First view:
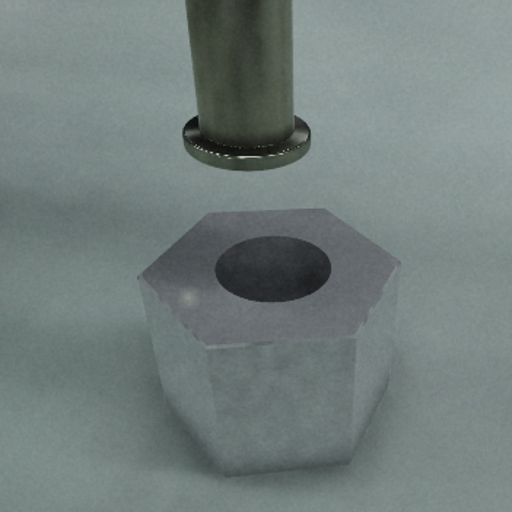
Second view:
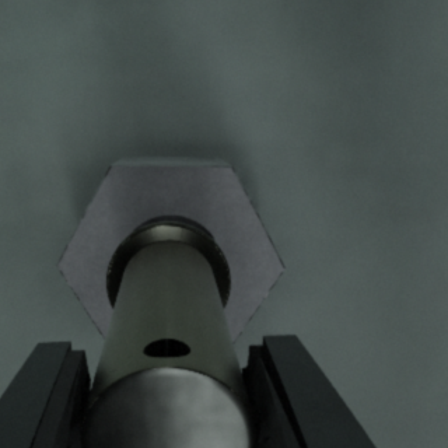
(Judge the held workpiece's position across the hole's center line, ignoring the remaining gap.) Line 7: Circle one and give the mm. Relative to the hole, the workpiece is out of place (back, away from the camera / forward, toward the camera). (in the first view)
Back, away from the camera, 1.8 mm
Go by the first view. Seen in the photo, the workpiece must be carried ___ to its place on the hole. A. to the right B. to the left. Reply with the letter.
A
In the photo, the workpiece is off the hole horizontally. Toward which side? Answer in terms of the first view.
The left side
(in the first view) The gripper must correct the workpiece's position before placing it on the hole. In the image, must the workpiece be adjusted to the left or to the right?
To the right
